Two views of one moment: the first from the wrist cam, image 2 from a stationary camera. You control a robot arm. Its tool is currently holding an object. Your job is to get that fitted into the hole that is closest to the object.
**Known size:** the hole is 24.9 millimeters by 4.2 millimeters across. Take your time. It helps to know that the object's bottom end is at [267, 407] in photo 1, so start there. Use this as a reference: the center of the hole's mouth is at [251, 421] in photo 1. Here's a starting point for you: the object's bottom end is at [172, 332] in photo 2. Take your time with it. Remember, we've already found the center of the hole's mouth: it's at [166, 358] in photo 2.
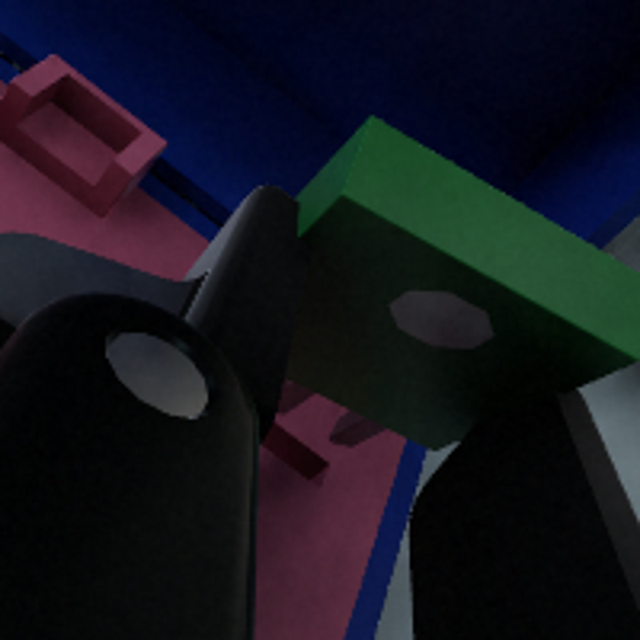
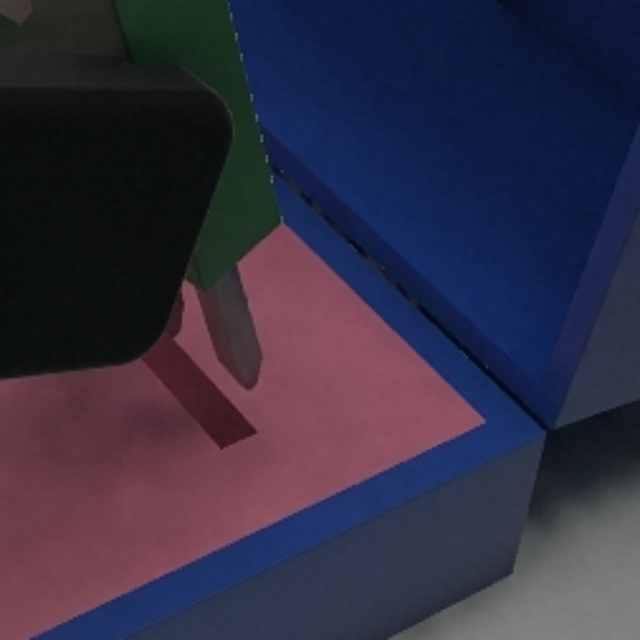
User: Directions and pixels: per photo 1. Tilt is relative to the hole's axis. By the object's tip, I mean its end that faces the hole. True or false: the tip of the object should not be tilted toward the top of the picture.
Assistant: True

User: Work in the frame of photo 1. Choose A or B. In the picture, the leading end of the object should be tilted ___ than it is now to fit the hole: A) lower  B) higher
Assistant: A

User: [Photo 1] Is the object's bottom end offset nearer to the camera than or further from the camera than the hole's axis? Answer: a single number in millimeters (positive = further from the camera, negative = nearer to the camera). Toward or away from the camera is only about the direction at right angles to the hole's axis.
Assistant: 1

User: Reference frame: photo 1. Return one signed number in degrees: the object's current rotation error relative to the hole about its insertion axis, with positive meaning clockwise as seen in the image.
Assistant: -11

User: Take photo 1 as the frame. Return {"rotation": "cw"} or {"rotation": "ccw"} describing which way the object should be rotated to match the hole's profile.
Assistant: {"rotation": "cw"}

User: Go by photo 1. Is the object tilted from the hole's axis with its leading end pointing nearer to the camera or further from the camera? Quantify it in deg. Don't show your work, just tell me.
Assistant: 15 degrees further

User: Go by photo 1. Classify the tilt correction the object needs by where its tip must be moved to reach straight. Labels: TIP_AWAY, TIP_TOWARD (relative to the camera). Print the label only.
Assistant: TIP_TOWARD

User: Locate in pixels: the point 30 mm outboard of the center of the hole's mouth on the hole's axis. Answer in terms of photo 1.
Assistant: [385, 297]

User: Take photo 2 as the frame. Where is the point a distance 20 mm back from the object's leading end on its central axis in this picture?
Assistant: [118, 177]

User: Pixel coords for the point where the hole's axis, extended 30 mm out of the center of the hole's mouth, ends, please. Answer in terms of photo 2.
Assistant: [170, 82]

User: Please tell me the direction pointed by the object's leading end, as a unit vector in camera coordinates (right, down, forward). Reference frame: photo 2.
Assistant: [0.19, 0.53, 0.82]

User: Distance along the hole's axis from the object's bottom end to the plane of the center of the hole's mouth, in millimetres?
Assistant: 3 mm

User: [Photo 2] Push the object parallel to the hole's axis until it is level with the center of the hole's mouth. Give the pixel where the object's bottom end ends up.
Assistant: [172, 357]

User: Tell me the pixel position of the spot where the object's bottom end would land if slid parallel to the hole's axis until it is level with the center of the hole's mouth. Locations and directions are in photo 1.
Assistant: [254, 418]

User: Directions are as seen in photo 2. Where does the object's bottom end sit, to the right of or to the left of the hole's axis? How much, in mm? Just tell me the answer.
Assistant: 1 mm right
